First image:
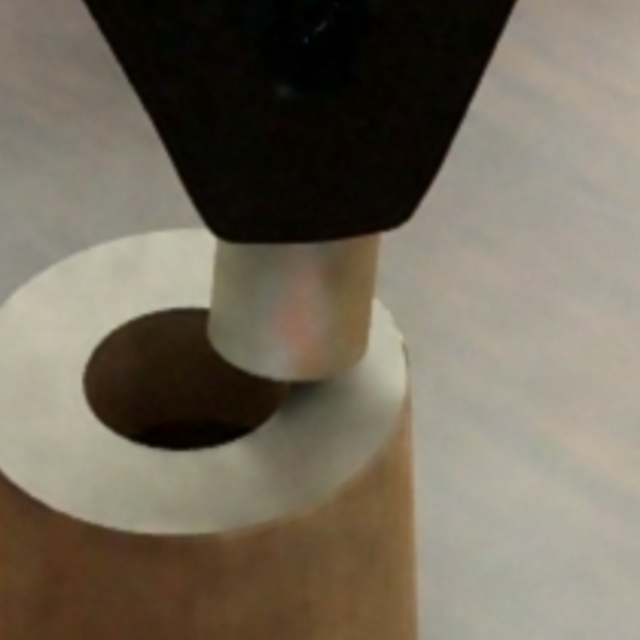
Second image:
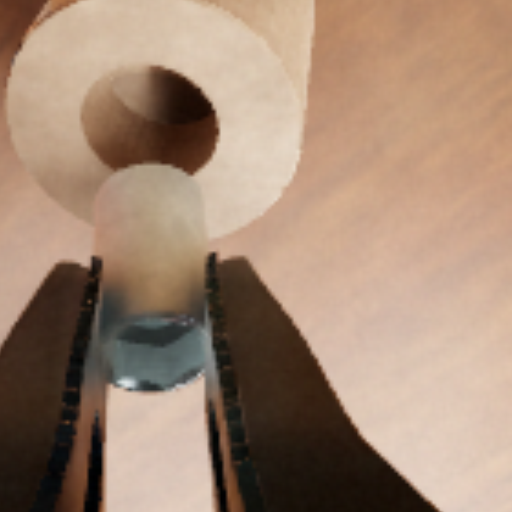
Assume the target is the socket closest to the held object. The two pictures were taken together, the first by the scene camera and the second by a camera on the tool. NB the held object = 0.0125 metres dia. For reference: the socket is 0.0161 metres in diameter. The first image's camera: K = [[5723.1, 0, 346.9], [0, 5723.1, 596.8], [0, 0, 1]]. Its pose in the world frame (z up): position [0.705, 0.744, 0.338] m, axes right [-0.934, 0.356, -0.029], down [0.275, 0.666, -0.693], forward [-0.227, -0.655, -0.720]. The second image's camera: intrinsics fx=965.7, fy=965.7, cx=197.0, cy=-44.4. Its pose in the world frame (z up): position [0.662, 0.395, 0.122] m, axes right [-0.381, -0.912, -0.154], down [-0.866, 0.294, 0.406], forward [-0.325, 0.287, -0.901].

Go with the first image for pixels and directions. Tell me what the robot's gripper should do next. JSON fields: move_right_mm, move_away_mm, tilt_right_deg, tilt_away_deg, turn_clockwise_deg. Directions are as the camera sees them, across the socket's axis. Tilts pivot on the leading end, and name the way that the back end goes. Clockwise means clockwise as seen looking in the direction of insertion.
{"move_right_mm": -7.9, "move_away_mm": 0.2, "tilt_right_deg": -8, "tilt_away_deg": -12, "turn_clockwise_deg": 0}
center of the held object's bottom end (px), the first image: [287, 343]
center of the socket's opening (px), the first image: [186, 377]
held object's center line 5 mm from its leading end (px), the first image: [293, 287]
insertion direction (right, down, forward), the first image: [0.03, 0.69, 0.72]
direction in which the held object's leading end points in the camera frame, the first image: [-0.10, 0.83, 0.55]
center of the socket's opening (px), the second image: [149, 125]
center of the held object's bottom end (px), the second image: [149, 200]
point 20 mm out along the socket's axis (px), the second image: [107, 243]
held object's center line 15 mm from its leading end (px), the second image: [153, 309]
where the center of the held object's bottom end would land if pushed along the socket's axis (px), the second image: [154, 182]
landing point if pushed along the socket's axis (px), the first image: [289, 373]

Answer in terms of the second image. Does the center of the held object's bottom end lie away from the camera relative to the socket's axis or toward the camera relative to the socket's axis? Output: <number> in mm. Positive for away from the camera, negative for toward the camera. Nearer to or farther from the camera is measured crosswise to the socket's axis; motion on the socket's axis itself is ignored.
7.5
